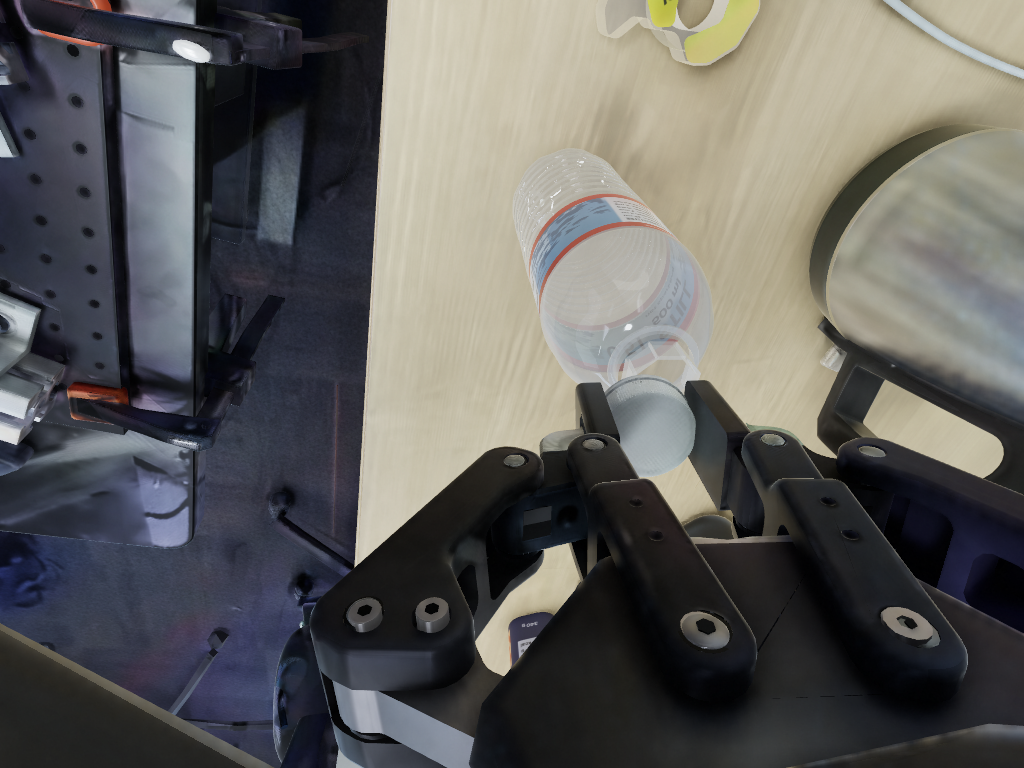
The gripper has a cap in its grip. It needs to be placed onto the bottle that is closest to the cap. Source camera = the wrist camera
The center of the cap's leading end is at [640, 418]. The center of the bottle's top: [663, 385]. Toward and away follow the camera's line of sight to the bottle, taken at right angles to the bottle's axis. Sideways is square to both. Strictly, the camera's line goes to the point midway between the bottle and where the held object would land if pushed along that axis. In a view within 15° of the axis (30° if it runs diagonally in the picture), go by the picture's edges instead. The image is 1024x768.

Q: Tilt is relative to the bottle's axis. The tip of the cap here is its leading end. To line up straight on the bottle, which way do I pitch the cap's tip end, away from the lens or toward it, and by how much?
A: Toward the lens, 15°
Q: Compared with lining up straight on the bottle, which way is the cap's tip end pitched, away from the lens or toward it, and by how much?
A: Away from the lens, 15°
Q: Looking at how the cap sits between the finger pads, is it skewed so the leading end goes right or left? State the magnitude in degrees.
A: 0 degrees
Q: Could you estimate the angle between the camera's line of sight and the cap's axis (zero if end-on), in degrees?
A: 28 degrees
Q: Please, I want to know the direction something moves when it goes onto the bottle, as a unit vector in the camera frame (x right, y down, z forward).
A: [-0.09, -0.57, 0.82]
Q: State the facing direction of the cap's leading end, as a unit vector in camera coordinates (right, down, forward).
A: [0.02, -0.37, 0.93]
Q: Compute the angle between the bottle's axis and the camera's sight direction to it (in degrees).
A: 40 degrees
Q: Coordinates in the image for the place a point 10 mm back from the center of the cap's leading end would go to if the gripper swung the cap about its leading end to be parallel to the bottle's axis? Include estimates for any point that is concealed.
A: [650, 439]
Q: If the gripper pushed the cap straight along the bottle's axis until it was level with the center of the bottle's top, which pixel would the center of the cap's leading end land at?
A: [632, 400]
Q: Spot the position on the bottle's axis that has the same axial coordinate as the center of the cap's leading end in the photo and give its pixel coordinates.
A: [673, 403]
